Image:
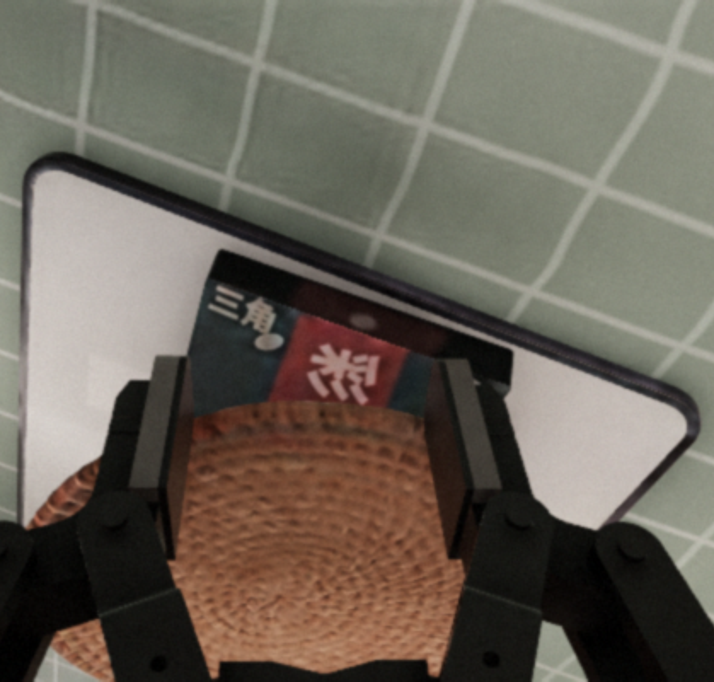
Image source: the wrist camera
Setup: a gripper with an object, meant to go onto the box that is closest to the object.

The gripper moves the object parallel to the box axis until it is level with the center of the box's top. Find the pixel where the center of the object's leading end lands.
(336, 451)
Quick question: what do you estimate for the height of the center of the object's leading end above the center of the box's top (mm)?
51.7
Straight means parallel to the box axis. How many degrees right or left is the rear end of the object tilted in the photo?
17° right.
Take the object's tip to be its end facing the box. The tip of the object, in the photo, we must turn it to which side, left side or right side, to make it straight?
right
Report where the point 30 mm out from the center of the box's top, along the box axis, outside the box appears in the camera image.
(269, 534)
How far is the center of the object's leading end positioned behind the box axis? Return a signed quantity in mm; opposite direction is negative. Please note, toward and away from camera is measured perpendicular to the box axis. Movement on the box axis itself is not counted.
-13.9
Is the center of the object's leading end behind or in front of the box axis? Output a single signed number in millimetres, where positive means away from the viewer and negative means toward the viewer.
-13.9
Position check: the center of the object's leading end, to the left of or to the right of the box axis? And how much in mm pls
11.4 mm right
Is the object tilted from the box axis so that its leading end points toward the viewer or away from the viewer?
away
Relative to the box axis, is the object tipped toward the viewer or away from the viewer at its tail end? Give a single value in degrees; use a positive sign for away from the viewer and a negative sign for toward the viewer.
-4
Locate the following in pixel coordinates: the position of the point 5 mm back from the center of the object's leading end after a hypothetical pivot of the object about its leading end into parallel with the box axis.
(287, 599)
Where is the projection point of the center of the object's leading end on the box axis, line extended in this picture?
(248, 593)
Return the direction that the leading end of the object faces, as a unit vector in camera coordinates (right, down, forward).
[-0.06, -0.66, 0.75]
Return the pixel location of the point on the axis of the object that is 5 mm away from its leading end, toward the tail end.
(293, 599)
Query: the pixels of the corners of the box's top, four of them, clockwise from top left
(209, 263), (512, 390), (355, 605), (140, 517)
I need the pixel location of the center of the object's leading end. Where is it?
(292, 584)
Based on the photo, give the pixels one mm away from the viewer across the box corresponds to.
1.8
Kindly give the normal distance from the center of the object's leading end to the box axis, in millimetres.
18.0
